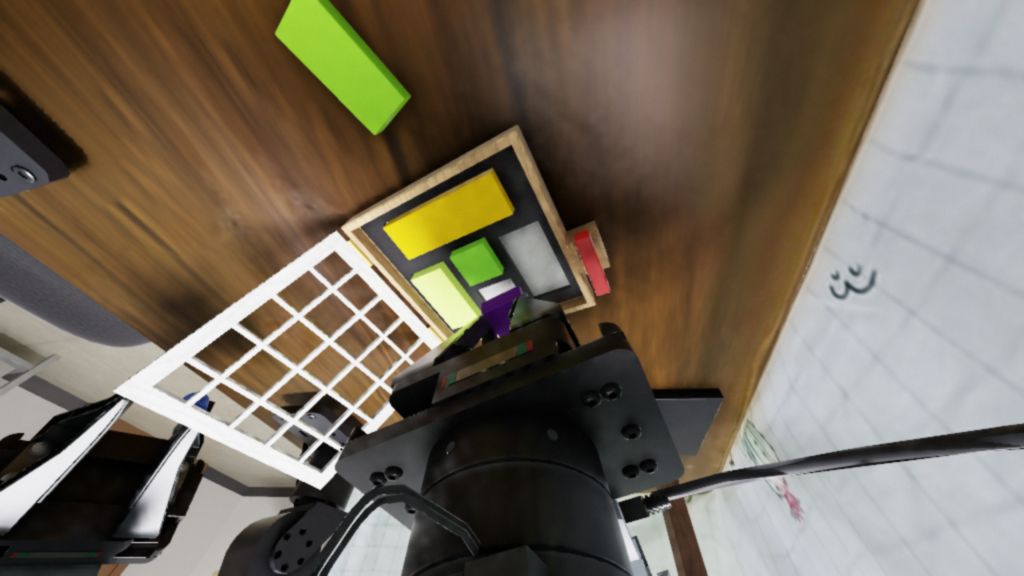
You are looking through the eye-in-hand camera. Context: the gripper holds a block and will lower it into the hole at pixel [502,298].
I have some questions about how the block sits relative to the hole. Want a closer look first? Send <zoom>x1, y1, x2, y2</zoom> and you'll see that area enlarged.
<zoom>450, 180, 620, 350</zoom>
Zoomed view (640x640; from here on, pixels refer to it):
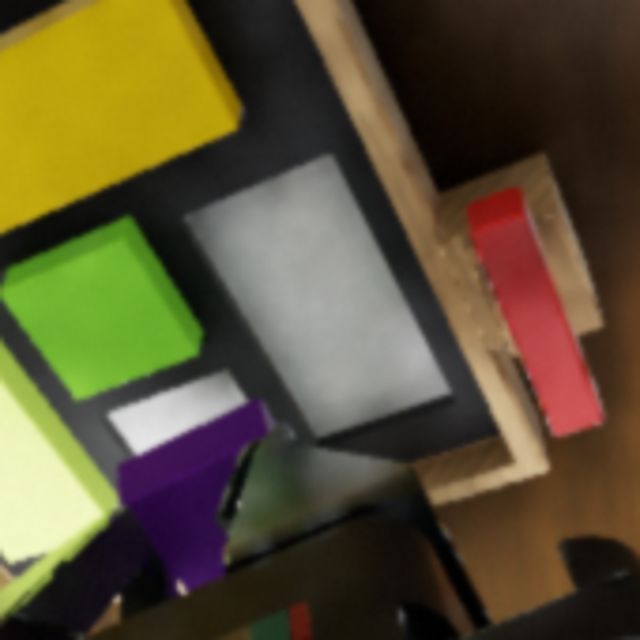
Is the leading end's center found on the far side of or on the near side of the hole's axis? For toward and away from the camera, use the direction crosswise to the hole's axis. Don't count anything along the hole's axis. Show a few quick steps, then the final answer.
Leading end at (223,482), hole at (196,446)
Gap along the axis ≈ 31.3 mm
Pushed straight in, it lands at (238,373)
Its miss has a component of 77.7 px to the near side
Scale that way ≈ 3.9 px/mm
Offset = 77.7 / 3.9 = 19.9 mm
Answer: Near side
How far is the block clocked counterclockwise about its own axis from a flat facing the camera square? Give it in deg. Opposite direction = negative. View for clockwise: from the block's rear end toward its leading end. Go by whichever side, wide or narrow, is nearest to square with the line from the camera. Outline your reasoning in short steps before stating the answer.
Across its leading end, its midline runs from (154,514) to (294,449)
Square to the camera, that would run from (145,495) to (301,470)
So it's rolled about 21° counterclockwise
Answer: +21
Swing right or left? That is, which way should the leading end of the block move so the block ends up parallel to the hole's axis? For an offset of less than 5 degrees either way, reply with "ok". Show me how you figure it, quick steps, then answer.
Leading end at (223,482)
10 mm back along its center line: (229,521)
If it were straight, that would be at (218,523)
The difference has a component of 11.2 px right
At about 6.04 px/mm, that's 11.2 / 6.04 = 1.9 mm
Its rear end leans asin(1.9 / 10) = 11° that way, so its leading end points left
Answer: Right
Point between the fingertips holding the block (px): (223,504)
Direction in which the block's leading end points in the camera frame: [-0.11, -0.59, 0.80]
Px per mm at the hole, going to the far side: 3.7
